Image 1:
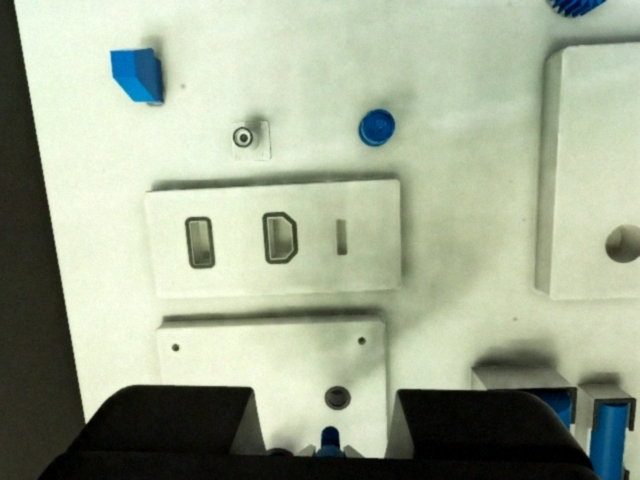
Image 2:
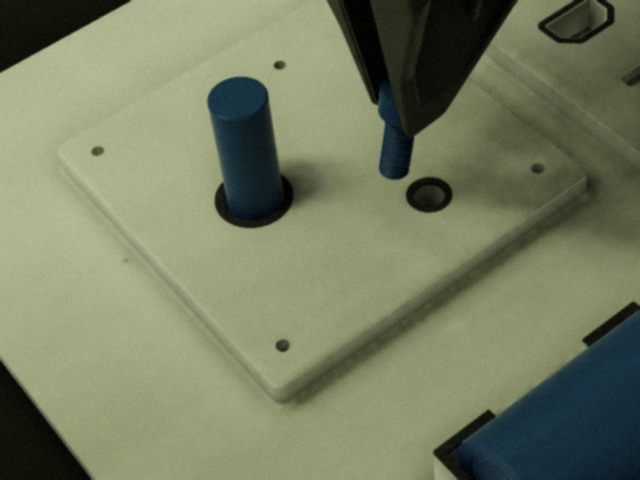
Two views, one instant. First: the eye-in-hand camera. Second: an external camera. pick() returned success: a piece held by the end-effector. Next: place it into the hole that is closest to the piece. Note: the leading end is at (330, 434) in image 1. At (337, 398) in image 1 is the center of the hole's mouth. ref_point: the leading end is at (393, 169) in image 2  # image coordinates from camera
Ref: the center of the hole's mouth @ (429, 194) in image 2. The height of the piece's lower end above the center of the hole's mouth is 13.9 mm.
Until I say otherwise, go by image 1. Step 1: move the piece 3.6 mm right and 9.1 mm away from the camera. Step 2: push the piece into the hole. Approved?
No. That move goes the wrong way. Tilt the piece's back end 10.3° away from the camera, pivoting on its leading end. Move the piece 3.6 mm right and 9.1 mm toward the camera. Then guide it straight in.
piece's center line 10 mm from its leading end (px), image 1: (329, 446)
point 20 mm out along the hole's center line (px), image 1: (338, 425)
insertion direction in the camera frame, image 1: [0.03, -0.16, 0.99]
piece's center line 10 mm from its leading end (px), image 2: (397, 141)
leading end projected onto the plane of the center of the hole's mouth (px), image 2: (395, 202)
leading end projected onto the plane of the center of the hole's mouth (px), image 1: (330, 415)
